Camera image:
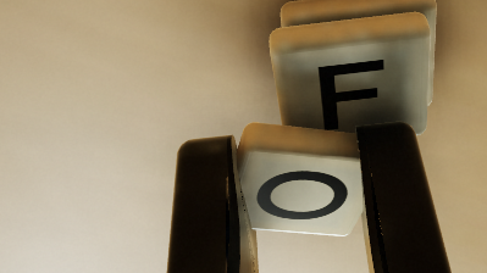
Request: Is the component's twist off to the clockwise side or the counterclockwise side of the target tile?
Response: clockwise
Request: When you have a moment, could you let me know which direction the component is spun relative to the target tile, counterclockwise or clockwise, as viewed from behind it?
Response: Clockwise
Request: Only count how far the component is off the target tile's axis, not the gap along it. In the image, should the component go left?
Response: No
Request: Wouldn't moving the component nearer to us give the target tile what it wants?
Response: Yes
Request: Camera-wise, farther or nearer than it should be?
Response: Farther
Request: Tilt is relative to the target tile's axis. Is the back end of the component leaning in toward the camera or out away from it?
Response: away
